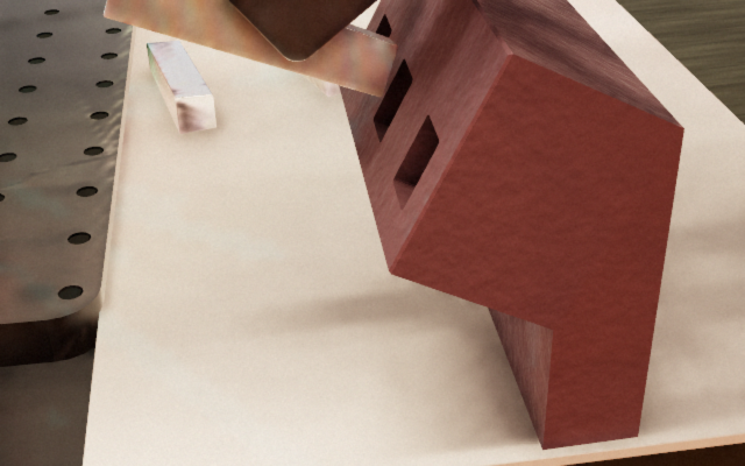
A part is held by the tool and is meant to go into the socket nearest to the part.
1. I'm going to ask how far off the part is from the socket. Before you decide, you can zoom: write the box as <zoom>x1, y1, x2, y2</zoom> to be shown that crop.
<zoom>160, 0, 480, 320</zoom>
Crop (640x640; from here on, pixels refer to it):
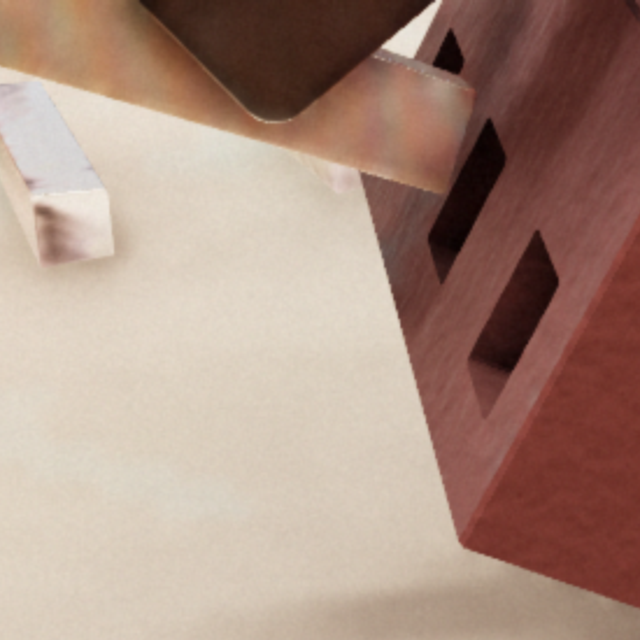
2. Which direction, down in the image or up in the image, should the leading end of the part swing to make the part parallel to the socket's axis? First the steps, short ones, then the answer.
Leading end at (454, 135)
30 mm back along its center line: (176, 48)
If it were straight, that would be at (185, 24)
The difference has a component of 25.4 px down in the image
At about 10.18 px/mm, that's 25.4 / 10.18 = 2.5 mm
Its tail end leans asin(2.5 / 30) = 5° that way, so its leading end points up in the image
=> Down
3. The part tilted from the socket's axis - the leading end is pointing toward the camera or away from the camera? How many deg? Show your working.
If it were straight, the part would be seen about 74° from end-on
It's seen about 75° from end-on
Its tail end leans 75 - 74 = 1° away from the camera, so its leading end points toward the camera
=> Toward, 1°
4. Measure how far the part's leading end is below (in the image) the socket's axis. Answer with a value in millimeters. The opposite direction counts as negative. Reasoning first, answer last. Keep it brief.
Leading end at (454, 135), socket at (465, 200)
Gap along the axis ≈ 3.3 mm
Pushed straight in, it lands at (482, 147)
Its miss has a component of 55.4 px up in the image
Scale that way ≈ 9.71 px/mm
Offset = 55.4 / 9.71 = 5.7 mm
=> -5.7
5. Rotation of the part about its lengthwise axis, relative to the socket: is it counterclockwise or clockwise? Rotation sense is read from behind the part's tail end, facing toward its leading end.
Counterclockwise
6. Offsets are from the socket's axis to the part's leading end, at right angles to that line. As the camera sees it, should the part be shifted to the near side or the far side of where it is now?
the near side
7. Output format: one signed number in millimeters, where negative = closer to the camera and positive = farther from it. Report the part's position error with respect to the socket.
1.5
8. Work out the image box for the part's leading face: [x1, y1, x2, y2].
[428, 76, 482, 196]
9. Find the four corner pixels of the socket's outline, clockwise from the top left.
(489, 114), (508, 158), (441, 287), (426, 238)
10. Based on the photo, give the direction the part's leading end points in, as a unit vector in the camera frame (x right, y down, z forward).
[0.93, 0.25, 0.28]
